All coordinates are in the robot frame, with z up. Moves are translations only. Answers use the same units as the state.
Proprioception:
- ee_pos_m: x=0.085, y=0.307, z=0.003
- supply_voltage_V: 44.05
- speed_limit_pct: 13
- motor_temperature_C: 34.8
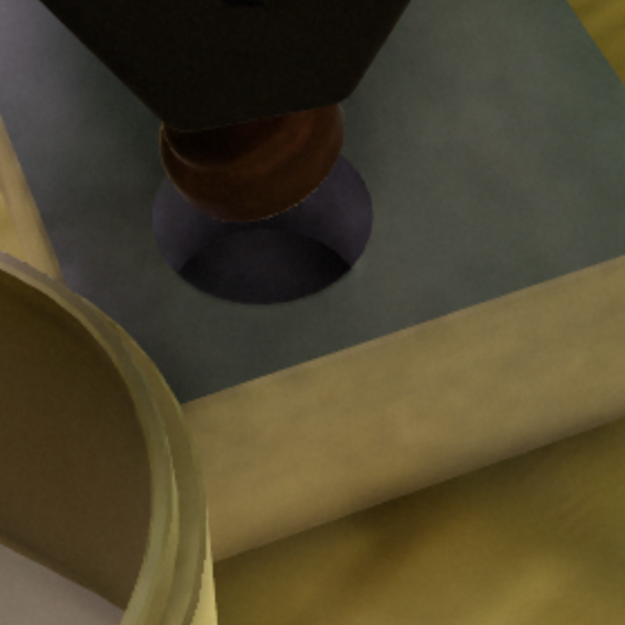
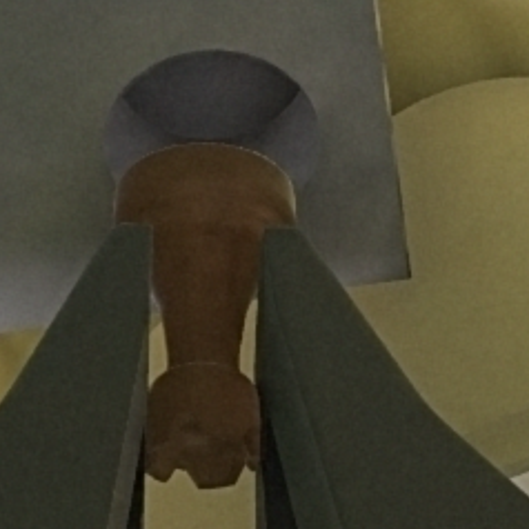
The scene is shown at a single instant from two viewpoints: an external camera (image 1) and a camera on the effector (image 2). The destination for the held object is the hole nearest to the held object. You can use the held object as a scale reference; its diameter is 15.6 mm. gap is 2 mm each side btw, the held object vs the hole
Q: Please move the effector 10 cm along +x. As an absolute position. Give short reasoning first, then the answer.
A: Now at x=0.085, y=0.307, z=0.003
Move by x=0.100, y=0.000, z=0.000
x: 0.085 + 0.100 = 0.185
y: 0.307 + 0.000 = 0.307
z: 0.003 + 0.000 = 0.003
=> x=0.185, y=0.307, z=0.003
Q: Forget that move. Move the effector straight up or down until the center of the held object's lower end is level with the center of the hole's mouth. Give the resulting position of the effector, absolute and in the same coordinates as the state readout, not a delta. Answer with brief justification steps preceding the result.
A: Now at x=0.085, y=0.307, z=0.003
Move by x=0.000, y=0.000, z=-0.008
x: 0.085 + 0.000 = 0.085
y: 0.307 + 0.000 = 0.307
z: 0.003 - 0.008 = -0.005
=> x=0.085, y=0.307, z=-0.005
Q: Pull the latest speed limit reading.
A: 13%
